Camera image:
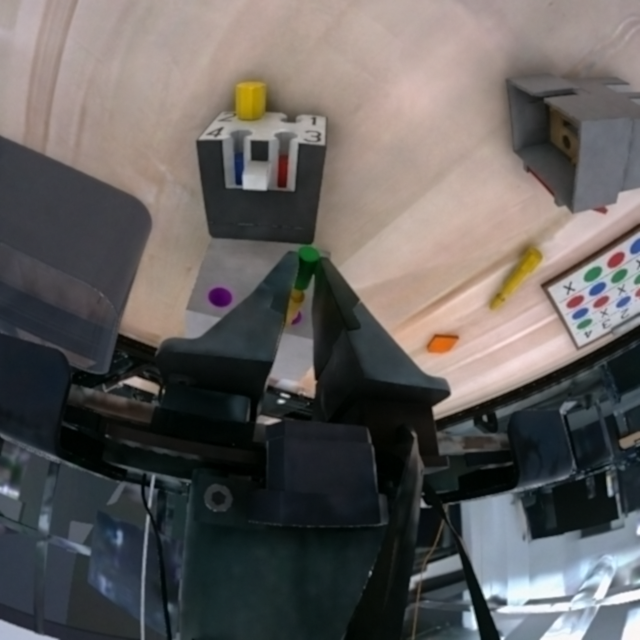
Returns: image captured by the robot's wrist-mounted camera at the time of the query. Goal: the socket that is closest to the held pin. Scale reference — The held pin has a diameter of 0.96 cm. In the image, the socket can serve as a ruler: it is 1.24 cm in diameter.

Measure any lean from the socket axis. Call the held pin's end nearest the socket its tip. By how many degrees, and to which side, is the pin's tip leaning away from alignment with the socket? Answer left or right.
7 degrees, right
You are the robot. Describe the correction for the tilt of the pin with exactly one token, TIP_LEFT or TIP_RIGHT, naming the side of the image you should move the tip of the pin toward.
TIP_LEFT
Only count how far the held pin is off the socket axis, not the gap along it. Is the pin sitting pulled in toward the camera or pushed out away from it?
Pulled in toward the camera, 9 mm.
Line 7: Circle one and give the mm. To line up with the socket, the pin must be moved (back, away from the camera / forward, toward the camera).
Back, away from the camera, 9 mm
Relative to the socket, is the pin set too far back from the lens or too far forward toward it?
Too far forward toward the lens, 9 mm.
